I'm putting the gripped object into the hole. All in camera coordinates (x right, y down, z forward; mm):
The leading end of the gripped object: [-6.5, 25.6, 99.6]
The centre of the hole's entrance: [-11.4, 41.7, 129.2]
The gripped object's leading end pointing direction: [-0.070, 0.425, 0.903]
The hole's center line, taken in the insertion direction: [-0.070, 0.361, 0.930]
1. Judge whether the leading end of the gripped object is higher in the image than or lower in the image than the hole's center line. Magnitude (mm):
Higher, 4.4 mm
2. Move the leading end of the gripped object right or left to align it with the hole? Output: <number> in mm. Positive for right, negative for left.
-2.5
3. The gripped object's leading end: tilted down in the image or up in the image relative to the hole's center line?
Down
